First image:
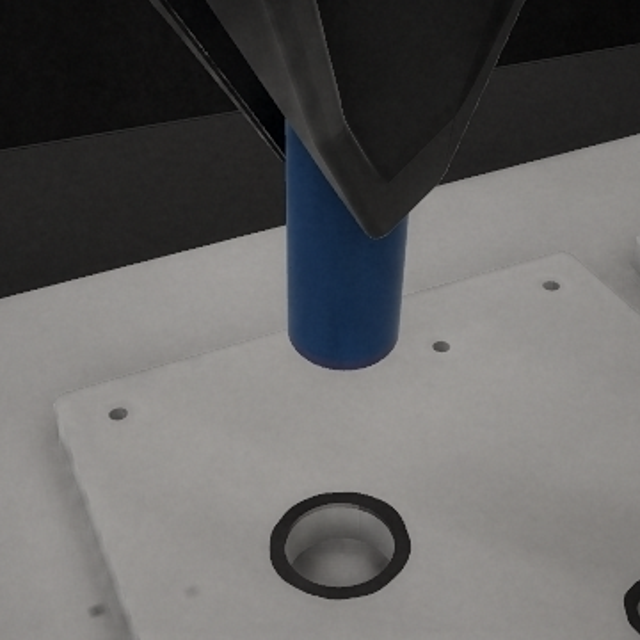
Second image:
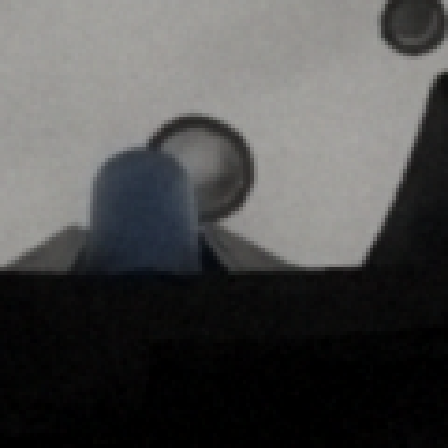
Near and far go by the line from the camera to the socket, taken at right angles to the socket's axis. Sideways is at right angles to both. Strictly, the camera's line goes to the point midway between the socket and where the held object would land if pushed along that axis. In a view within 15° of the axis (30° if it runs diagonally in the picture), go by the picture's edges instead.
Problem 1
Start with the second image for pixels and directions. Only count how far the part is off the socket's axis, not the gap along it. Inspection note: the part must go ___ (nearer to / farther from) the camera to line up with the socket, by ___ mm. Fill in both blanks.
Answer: Farther from, 3 mm
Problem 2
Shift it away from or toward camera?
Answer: Away
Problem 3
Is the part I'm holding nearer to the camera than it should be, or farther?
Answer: It's nearer than it should be.
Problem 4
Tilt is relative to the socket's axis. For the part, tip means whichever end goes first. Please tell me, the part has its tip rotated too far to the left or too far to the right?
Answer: Too far to the left.
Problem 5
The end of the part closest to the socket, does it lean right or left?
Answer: It leans left.
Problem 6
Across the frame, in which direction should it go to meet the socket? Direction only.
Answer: right
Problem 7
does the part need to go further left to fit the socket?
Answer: no
